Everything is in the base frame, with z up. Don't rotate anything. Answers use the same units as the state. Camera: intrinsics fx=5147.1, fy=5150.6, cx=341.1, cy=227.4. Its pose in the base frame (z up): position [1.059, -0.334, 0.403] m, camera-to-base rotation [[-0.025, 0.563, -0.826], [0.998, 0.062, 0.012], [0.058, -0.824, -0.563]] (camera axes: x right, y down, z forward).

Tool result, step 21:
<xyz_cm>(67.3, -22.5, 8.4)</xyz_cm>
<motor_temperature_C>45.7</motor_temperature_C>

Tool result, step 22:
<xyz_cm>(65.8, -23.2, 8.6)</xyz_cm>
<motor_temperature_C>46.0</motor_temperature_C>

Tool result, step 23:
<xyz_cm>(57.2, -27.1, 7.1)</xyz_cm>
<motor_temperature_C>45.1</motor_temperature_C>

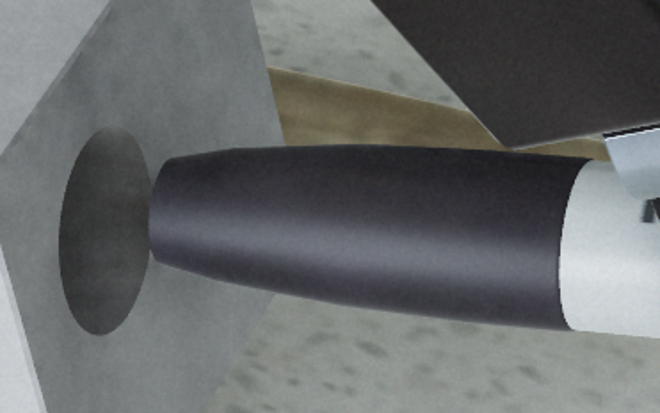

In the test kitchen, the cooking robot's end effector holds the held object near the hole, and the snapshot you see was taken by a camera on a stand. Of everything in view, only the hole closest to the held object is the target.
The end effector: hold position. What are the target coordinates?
(57.2, -27.1, 7.1)
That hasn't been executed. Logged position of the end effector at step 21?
(67.3, -22.5, 8.4)
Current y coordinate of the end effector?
-27.1
